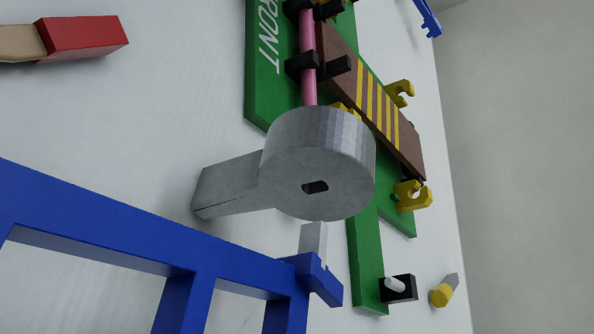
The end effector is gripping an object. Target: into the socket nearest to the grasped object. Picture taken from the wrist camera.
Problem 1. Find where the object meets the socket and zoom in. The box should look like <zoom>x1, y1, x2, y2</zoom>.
<zoom>230, 134, 430, 334</zoom>
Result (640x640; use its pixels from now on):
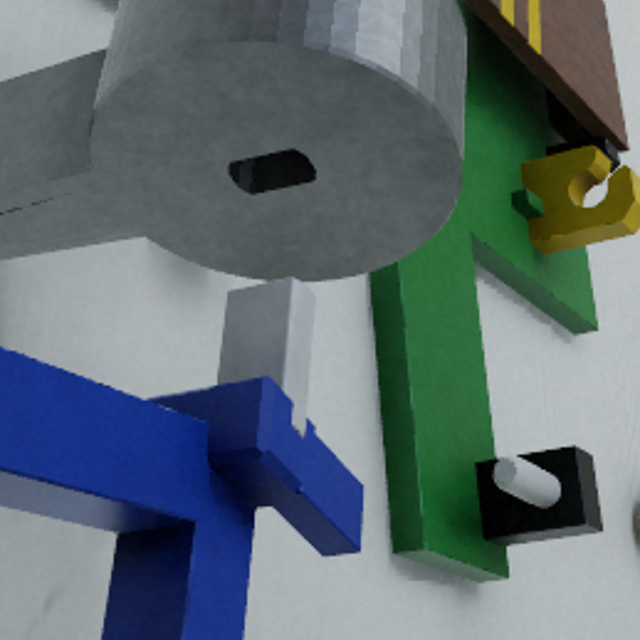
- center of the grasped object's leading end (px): [271, 296]
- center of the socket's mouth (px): [272, 172]
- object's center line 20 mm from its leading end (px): [256, 448]
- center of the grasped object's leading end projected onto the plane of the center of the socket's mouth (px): [288, 166]
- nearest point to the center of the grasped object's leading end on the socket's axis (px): [254, 301]
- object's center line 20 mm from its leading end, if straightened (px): [252, 444]

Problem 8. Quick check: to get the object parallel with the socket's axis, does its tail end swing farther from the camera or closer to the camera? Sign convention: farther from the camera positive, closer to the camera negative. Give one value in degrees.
-2

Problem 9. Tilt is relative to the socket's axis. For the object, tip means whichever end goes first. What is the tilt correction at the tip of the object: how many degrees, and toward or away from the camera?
2° away from the camera

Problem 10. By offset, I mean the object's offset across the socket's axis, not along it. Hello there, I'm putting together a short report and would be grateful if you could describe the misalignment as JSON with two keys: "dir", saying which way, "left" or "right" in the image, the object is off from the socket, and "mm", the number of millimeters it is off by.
{"dir": "right", "mm": 2.0}

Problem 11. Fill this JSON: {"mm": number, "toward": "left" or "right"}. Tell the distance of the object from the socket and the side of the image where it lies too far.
{"mm": 2.0, "toward": "right"}

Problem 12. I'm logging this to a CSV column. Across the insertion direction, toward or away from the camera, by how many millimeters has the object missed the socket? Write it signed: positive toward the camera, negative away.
1.5
